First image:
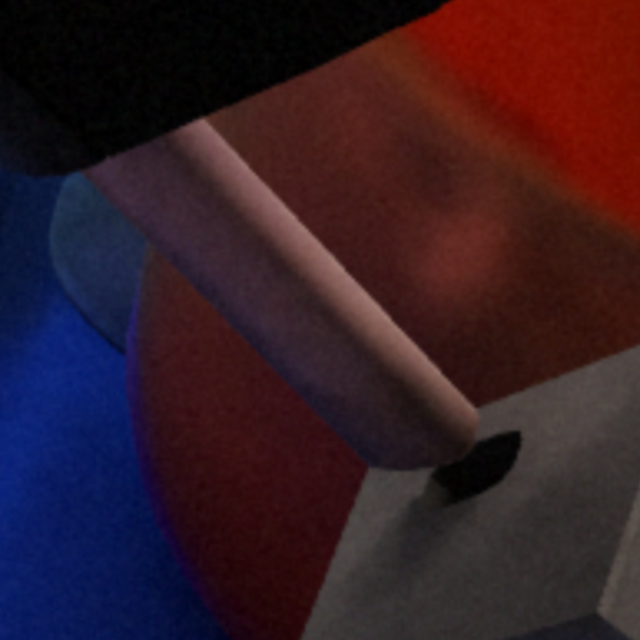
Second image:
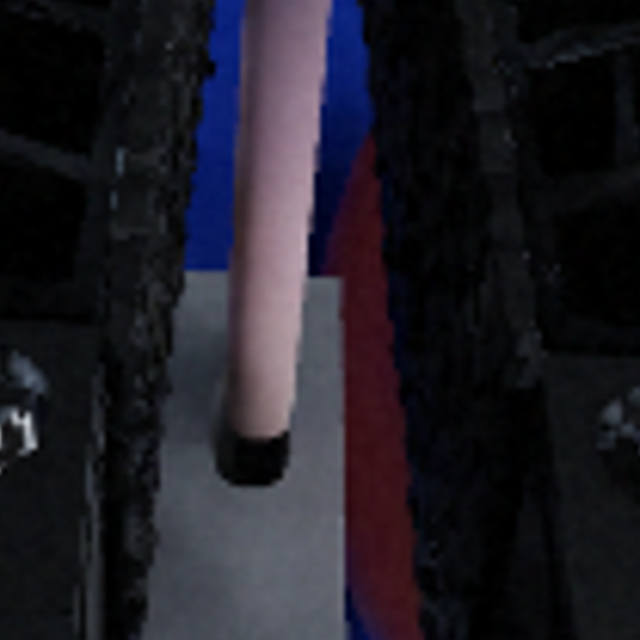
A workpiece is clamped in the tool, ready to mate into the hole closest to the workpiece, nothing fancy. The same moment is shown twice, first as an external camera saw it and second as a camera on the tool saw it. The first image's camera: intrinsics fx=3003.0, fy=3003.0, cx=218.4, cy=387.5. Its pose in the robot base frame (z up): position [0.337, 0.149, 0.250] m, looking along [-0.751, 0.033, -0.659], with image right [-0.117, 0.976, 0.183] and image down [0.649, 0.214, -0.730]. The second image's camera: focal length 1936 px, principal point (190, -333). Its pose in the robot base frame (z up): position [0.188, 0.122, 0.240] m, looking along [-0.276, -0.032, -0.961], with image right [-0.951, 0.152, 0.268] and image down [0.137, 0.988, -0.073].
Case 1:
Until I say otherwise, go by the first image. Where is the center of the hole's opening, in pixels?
(470, 471)
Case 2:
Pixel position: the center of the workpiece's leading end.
(433, 451)
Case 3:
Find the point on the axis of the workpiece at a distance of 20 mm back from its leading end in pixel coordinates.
(293, 304)
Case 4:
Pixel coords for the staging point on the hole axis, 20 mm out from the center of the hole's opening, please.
(296, 340)
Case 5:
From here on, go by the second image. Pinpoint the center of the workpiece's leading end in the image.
(258, 383)
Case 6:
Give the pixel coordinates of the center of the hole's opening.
(251, 424)
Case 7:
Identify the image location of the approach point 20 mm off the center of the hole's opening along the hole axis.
(255, 245)
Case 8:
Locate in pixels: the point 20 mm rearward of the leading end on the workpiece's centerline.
(268, 242)
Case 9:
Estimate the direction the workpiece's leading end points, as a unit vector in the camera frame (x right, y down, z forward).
[-0.02, 0.78, 0.63]
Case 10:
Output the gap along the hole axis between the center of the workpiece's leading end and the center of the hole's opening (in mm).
3.1
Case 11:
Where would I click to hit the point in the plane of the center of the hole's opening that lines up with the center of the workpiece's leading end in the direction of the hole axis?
(257, 409)
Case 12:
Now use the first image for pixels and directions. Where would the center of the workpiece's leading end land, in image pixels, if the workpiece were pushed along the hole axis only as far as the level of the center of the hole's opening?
(460, 471)
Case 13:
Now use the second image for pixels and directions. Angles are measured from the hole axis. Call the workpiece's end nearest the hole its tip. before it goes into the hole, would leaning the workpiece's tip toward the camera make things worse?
no
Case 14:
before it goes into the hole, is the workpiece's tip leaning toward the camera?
no
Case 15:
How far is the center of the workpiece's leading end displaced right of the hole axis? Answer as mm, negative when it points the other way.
0.5
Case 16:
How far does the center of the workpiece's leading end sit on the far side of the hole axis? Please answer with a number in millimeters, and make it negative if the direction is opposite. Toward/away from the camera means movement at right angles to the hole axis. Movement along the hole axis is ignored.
1.6
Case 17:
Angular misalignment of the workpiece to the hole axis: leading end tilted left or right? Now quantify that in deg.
1° left
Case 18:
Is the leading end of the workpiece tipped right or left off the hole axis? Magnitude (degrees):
1° left
